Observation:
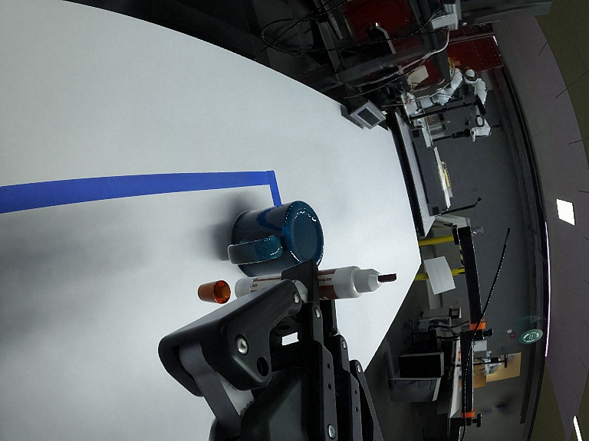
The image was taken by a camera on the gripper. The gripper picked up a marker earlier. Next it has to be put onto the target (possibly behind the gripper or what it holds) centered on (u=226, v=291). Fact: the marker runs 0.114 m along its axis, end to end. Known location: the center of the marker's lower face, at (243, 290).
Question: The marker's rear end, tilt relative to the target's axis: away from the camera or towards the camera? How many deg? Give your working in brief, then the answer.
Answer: If it were straight, the marker would be seen about 46° from end-on
It's seen about 41° from end-on
Its rear end leans 46 - 41 = 5° towards the camera, so its leading end points away from the camera
So: towards, 5°

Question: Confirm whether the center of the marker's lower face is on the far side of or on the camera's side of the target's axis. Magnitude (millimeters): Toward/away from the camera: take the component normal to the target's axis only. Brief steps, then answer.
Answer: Leading end at (243, 290), target at (226, 291)
Gap along the axis ≈ 18.7 mm
Pushed straight on, it lands at (226, 291)
Its miss has a component of 0.4 px towards the camera
Scale that way ≈ 0.95 px/mm
Offset = 0.4 / 0.95 = 0.4 mm
So: camera's side, 0.4 mm

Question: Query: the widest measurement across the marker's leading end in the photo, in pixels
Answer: 25 px

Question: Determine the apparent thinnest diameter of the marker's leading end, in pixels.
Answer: 19 px

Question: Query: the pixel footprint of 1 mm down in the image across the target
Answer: 1.3

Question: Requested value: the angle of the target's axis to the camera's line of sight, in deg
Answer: 43°

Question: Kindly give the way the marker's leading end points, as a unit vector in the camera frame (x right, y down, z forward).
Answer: [-0.77, 0.20, 0.61]

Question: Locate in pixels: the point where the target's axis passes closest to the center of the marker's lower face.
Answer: (244, 291)

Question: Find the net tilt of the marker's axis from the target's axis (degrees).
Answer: 5°
